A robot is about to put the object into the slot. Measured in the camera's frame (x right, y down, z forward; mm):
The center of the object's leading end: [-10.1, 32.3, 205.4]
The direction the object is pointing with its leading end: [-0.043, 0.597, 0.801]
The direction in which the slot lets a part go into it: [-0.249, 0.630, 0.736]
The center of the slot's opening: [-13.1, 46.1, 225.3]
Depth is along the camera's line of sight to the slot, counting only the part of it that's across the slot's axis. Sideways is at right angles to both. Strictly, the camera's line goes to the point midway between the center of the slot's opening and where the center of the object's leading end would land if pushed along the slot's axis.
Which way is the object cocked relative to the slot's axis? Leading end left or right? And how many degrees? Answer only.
Right, 10.1°

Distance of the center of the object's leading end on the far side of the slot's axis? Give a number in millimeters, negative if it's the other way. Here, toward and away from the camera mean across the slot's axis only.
-3.3

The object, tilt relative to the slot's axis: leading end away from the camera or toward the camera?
Away

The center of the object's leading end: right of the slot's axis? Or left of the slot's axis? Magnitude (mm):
Left, 2.2 mm
